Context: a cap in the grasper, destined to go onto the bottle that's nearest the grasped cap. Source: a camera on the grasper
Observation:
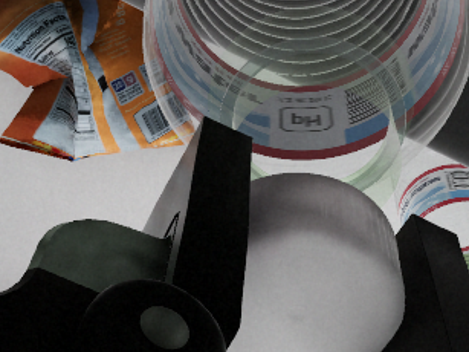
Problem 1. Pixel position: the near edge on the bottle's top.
(310, 39)

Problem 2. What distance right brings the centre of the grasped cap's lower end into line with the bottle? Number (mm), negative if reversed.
2.8

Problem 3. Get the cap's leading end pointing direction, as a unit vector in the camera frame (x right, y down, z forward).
[0.05, -0.54, 0.84]

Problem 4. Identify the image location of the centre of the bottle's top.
(311, 128)

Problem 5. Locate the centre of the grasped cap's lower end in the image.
(295, 258)

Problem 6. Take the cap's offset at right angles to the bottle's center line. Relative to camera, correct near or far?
Near

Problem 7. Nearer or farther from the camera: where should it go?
nearer

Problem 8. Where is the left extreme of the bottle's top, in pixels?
(218, 131)

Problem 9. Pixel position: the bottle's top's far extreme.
(313, 206)

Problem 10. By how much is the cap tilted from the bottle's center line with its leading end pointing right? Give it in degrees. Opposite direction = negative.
0

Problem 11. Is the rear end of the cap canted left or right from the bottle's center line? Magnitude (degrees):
0 degrees

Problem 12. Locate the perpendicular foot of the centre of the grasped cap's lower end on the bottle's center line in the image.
(315, 200)

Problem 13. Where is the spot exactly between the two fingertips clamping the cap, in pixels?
(300, 223)

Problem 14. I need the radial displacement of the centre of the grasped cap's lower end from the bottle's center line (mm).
9.7
